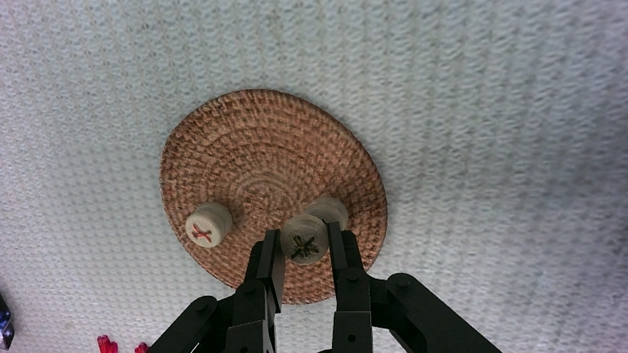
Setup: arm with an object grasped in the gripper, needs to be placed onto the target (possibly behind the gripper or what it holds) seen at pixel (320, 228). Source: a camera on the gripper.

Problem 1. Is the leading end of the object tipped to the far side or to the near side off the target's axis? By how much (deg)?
15.2 degrees to the far side

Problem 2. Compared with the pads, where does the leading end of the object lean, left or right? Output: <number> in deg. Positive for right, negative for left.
+0.1

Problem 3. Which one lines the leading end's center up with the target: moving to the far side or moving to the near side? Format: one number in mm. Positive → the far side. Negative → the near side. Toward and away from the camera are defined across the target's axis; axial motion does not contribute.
+1.2

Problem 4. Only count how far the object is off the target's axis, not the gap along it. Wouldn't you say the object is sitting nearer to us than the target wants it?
Yes

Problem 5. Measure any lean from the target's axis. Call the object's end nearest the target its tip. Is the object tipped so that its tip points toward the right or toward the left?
Its tip points toward the left.

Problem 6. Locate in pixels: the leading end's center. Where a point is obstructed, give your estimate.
x=305, y=236

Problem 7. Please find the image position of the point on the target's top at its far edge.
x=314, y=244

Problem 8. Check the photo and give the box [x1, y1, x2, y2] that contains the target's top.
[299, 209, 342, 246]

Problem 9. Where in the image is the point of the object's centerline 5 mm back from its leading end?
x=304, y=239

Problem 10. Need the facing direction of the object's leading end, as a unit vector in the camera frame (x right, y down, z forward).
[0.01, -0.20, 0.98]

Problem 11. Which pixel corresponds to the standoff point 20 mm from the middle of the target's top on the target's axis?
x=313, y=248

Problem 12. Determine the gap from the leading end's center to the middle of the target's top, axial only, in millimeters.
14.2

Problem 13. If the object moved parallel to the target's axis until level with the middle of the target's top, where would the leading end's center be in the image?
x=311, y=222

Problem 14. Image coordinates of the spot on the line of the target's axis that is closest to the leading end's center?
x=315, y=242
